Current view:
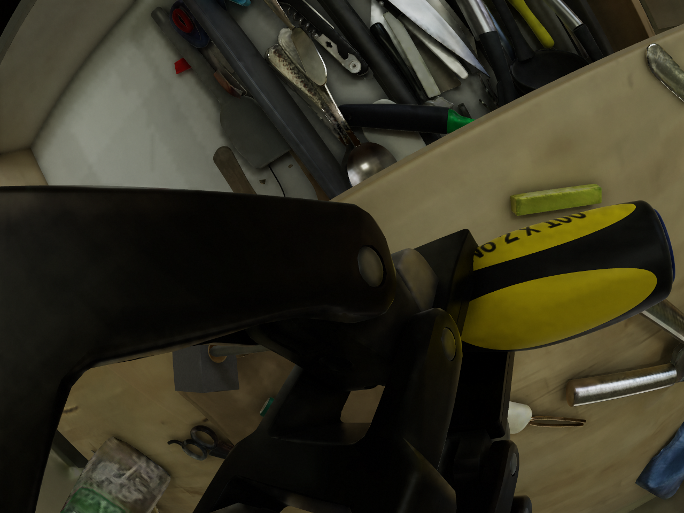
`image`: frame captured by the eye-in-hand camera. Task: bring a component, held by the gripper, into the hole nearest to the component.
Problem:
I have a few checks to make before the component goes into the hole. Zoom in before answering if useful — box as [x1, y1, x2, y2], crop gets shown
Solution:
[160, 300, 260, 400]
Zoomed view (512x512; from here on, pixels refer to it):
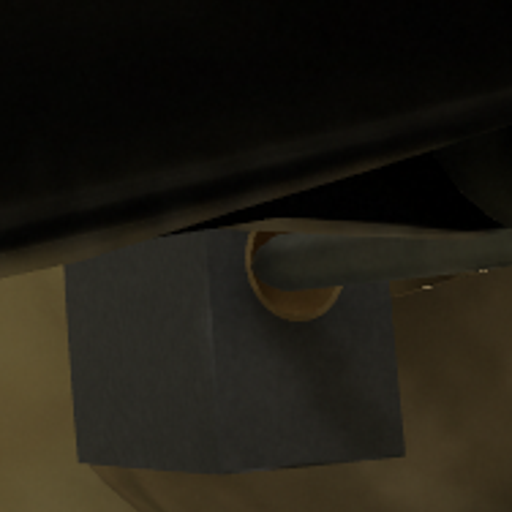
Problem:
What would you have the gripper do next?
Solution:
Tilt the component's back end 6 deg further from the camera, pivoting on its leading end. Move the component 0.0065 m further from the camera. Then push it straight in.
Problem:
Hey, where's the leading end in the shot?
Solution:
(256, 266)
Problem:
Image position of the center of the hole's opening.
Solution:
(296, 261)
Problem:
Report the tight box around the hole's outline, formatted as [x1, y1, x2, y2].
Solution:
[251, 209, 339, 314]
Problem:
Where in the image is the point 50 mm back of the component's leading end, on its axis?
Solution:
(504, 232)
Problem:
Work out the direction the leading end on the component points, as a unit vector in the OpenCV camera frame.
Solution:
[-0.73, 0.28, 0.62]
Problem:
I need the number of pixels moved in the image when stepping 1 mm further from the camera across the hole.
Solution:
7.2
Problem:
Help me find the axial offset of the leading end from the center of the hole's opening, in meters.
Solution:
0.0016 m
